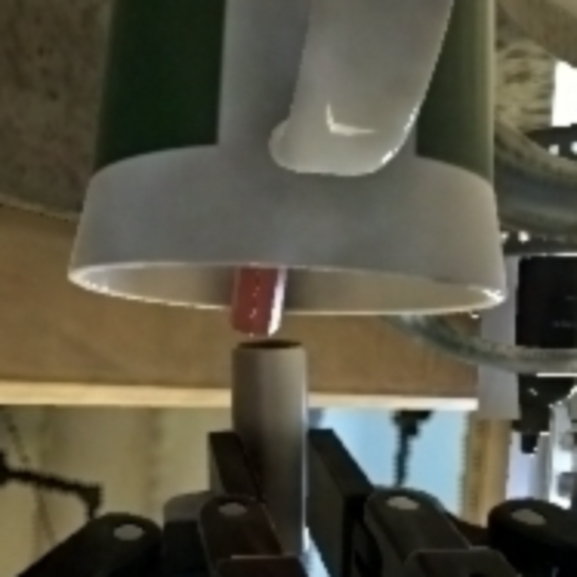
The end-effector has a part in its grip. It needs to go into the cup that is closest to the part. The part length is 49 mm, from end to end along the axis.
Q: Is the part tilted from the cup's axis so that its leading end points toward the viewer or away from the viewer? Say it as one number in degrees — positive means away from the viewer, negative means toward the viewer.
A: -10

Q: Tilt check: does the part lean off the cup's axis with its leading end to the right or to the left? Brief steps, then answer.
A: Leading end at (268, 344)
30 mm back along its center line: (270, 473)
If it were straight, that would be at (259, 477)
The difference has a component of 10.4 px to the right
At about 4.48 px/mm, that's 10.4 / 4.48 = 2.3 mm
Its rear end leans asin(2.3 / 30) = 4° that way, so its leading end points to the left
Answer: Left

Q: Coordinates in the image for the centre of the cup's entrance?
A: (273, 293)

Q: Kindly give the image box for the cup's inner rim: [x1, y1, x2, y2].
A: [80, 264, 489, 312]

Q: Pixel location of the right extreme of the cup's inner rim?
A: (483, 302)

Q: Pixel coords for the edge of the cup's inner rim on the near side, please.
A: (275, 265)

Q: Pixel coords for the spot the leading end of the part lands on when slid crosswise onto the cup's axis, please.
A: (269, 344)

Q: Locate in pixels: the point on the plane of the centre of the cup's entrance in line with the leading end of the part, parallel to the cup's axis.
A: (272, 293)
